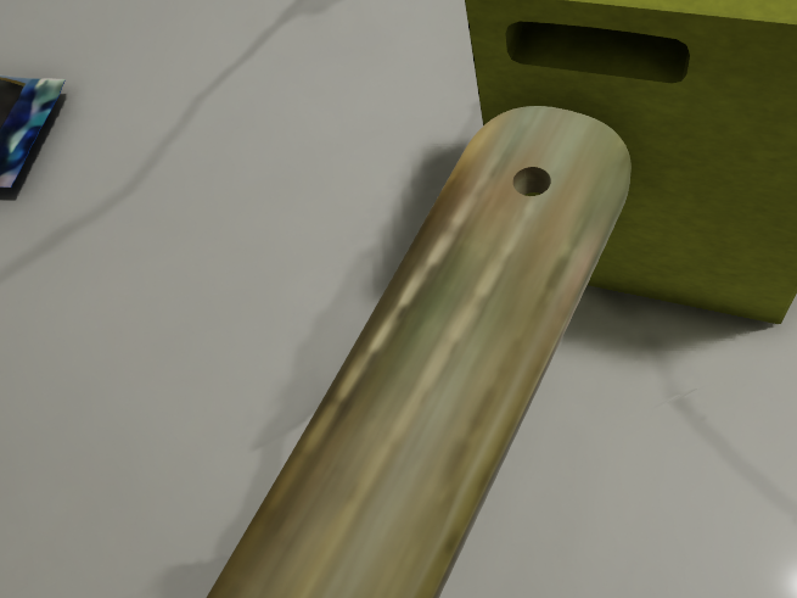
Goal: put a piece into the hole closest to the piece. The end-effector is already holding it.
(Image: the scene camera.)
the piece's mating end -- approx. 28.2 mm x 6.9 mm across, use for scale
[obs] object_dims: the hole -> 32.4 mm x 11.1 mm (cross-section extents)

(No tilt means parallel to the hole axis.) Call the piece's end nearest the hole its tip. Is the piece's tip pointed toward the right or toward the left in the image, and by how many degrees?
Toward the right, 9°

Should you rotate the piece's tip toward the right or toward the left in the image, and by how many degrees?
Toward the left, 9°

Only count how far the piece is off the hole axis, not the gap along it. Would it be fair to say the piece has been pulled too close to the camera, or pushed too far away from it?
pushed

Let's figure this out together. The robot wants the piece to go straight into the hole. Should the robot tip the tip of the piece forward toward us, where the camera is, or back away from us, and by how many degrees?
Forward toward us, 2 degrees.
